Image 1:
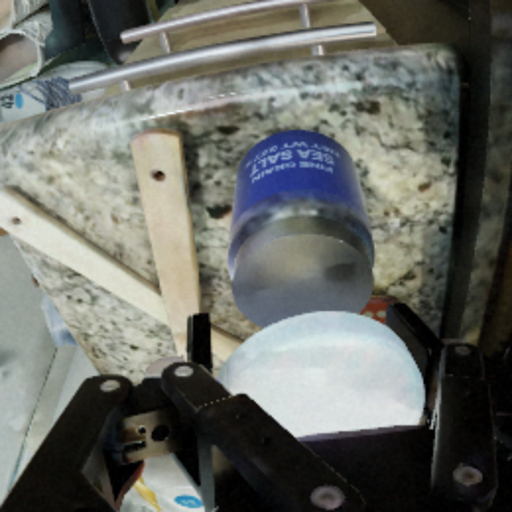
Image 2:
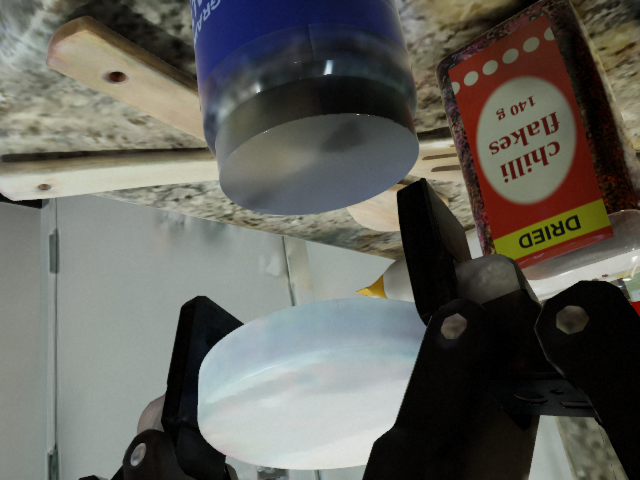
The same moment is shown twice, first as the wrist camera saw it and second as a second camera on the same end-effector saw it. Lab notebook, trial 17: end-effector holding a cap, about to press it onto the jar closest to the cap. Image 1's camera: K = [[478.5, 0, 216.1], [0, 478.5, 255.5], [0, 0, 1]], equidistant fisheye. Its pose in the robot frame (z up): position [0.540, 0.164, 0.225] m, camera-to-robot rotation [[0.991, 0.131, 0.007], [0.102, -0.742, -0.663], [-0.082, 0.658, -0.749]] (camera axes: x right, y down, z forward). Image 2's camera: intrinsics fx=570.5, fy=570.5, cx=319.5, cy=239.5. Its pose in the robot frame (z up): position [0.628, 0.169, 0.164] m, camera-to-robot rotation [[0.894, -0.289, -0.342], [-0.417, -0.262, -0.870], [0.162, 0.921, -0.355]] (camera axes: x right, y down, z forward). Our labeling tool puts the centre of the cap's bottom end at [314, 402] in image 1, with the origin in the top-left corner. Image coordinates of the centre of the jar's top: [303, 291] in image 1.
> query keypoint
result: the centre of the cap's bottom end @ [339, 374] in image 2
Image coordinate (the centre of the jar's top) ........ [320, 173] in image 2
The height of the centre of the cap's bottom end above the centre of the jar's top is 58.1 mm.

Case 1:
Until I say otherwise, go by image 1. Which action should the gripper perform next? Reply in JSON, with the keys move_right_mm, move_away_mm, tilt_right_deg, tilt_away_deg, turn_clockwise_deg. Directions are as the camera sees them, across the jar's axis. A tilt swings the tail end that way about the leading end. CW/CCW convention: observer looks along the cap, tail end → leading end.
{"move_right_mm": -1.6, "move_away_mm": 9.5, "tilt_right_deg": -9, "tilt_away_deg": 17, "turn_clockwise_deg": 0}
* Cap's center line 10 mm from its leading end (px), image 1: [320, 423]
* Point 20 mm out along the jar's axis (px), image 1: [305, 328]
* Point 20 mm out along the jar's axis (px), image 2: [332, 237]
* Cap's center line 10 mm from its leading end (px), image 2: [343, 414]
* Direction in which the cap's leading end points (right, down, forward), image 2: [-0.08, -0.77, 0.64]
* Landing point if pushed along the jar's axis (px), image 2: [302, 162]
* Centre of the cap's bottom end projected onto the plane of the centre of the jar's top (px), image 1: [306, 273]
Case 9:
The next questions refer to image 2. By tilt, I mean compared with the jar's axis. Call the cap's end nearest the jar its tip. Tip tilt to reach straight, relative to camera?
18.9° toward the camera.
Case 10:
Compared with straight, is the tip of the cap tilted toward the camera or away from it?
The tip is tilted 18.9° away from the camera.
